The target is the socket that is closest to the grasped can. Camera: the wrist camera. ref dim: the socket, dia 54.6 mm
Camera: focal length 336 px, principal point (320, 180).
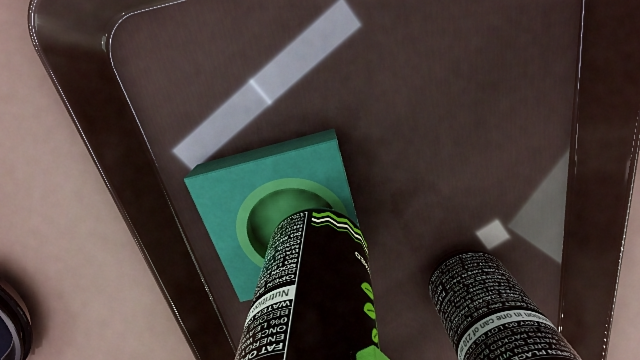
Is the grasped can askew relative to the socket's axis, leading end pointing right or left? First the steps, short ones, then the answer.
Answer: Leading end at (319, 238)
50 mm back along its center line: (313, 309)
If it were straight, that would be at (320, 303)
The difference has a component of 6.7 px left
At about 2.32 px/mm, that's 6.7 / 2.32 = 2.9 mm
Its tail end leans asin(2.9 / 50) = 3° that way, so its leading end points right
Answer: right
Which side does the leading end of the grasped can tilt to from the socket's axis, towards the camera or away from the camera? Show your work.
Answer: If it were straight, the grasped can would be seen about 33° from end-on
It's seen about 37° from end-on
Its tail end leans 37 - 33 = 4° away from the camera, so its leading end points towards the camera
Answer: towards
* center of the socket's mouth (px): (293, 230)
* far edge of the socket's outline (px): (292, 268)
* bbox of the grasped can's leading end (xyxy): [281, 206, 357, 268]
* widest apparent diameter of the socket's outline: 93 px
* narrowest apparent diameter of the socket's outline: 80 px
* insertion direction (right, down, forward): [-0.01, -0.39, 0.92]
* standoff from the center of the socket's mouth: 8.2 mm
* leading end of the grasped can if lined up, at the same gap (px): (292, 238)
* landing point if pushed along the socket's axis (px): (318, 231)
